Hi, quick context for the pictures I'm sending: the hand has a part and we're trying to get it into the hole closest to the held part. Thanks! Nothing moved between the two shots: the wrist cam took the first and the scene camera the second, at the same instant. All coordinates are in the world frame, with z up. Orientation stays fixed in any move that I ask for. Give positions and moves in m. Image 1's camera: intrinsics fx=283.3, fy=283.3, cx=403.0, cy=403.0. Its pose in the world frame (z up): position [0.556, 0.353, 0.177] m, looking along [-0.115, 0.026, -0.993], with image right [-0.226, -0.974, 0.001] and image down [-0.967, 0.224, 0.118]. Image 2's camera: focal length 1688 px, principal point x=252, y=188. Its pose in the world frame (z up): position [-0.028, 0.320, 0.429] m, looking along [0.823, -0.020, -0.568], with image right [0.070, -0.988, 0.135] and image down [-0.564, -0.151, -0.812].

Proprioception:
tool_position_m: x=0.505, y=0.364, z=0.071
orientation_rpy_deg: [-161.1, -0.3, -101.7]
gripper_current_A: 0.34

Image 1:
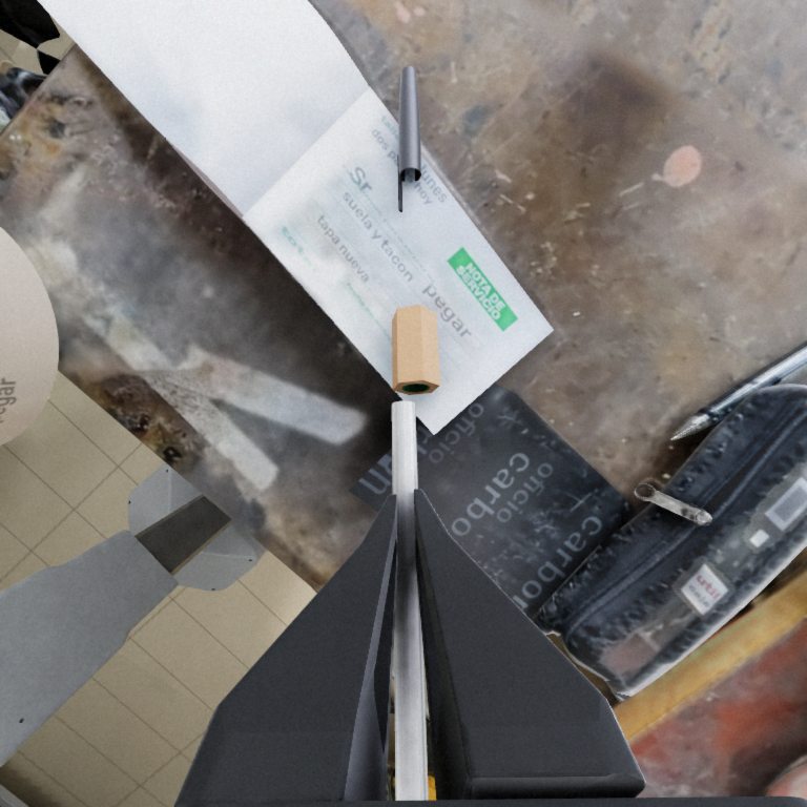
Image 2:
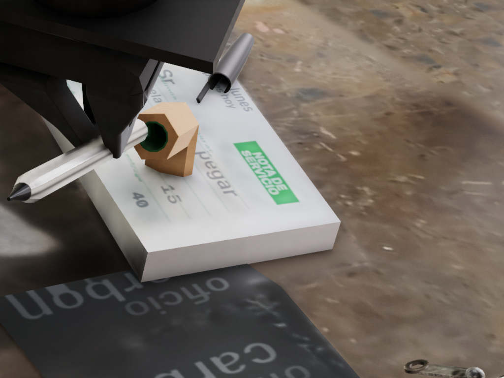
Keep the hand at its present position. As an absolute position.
x=0.505, y=0.364, z=0.071

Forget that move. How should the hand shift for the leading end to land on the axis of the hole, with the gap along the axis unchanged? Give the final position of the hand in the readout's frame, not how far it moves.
x=0.503, y=0.359, z=0.069
